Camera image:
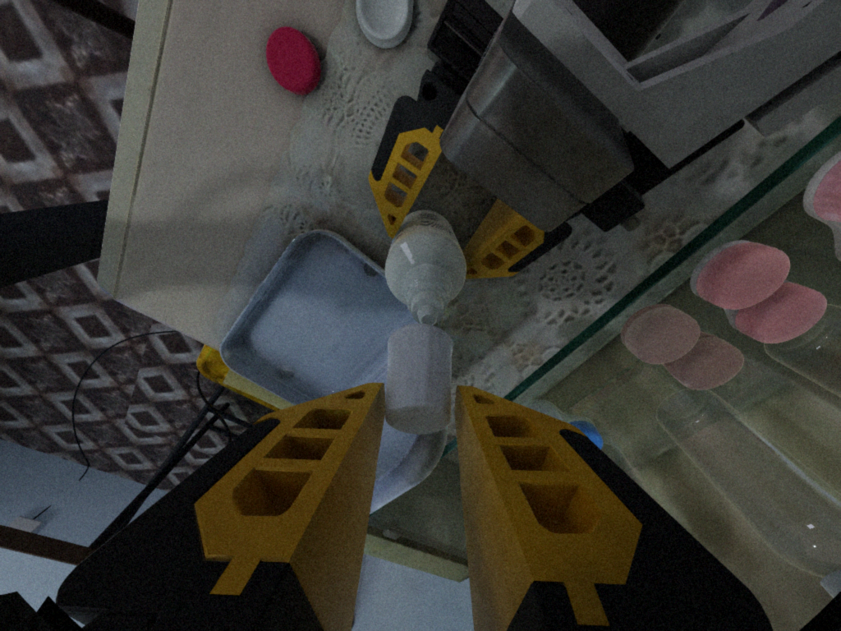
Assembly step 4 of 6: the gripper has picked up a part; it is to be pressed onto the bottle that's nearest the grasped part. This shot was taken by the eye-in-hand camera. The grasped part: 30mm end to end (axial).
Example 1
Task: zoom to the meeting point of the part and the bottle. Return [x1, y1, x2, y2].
[360, 270, 510, 420]
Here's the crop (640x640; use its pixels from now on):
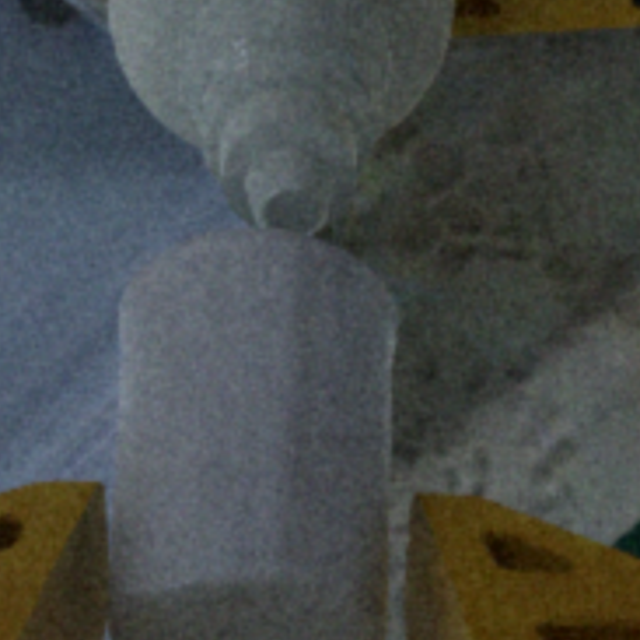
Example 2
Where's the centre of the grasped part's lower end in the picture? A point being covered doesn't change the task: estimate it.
[257, 322]
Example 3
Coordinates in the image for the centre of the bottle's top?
[290, 214]
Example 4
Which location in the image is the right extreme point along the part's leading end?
[396, 324]
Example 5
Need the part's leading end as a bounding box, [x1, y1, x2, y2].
[120, 224, 396, 405]
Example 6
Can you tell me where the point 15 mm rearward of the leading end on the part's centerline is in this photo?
[252, 465]
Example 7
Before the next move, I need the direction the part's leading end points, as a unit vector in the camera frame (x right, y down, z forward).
[0.03, -0.69, 0.72]
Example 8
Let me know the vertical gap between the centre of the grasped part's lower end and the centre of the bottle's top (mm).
5
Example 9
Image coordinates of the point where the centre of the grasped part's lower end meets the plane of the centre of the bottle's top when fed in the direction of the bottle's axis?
[258, 288]
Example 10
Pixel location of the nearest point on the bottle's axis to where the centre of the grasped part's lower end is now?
[291, 245]
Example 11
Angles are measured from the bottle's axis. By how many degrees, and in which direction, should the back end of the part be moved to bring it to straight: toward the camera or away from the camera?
14°, toward the camera
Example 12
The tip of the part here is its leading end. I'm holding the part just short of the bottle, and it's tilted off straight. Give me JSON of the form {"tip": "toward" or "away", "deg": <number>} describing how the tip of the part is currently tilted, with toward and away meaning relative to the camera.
{"tip": "toward", "deg": 14}
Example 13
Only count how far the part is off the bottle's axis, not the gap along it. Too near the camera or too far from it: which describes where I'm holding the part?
Too far from it.
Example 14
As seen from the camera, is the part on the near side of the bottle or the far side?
far
